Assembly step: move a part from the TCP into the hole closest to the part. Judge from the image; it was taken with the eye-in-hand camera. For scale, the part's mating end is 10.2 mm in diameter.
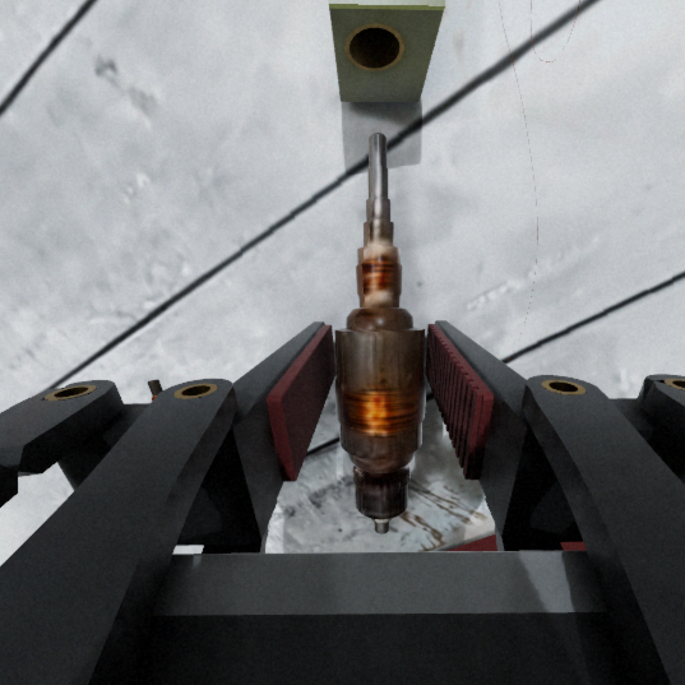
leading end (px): (377, 136)
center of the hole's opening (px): (374, 49)
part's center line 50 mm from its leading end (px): (379, 302)
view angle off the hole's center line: 59°
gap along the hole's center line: 17 mm
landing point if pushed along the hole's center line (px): (376, 67)

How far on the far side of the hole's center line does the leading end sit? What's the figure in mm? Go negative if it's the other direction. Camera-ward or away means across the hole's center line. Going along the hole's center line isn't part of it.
7

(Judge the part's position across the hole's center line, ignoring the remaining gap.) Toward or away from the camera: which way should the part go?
Toward the camera

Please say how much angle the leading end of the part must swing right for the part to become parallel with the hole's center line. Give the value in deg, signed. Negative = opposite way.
0

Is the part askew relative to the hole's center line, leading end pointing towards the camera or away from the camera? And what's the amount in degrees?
away, 1°

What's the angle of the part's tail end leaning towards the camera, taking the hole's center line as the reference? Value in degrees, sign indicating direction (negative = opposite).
1
